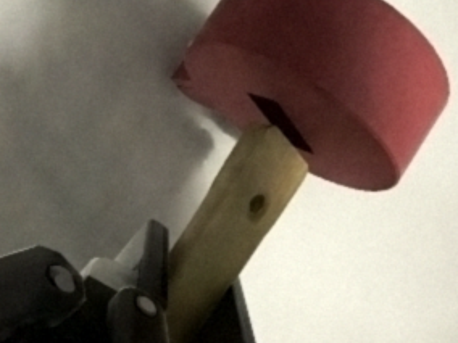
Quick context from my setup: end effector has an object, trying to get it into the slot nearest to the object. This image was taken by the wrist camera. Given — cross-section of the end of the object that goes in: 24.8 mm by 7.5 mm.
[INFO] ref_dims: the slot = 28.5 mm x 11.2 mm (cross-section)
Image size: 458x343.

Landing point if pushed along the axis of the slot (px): [292, 129]
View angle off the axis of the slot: 73°
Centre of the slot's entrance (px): [282, 125]
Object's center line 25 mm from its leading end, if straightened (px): [235, 216]
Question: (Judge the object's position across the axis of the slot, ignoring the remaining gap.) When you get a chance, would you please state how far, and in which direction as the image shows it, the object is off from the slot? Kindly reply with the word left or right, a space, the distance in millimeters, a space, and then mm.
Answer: right 3.1 mm
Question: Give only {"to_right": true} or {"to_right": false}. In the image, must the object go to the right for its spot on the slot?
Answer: {"to_right": false}
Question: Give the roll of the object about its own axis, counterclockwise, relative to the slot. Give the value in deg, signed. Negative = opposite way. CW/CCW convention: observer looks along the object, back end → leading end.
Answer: 4
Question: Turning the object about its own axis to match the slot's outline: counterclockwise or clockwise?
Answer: Clockwise
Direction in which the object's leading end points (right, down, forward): [0.54, -0.83, 0.11]
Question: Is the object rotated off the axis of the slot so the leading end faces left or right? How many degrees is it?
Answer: 1° left
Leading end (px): [284, 142]
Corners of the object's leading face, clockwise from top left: [254, 116], [274, 121], [311, 166], [292, 159]
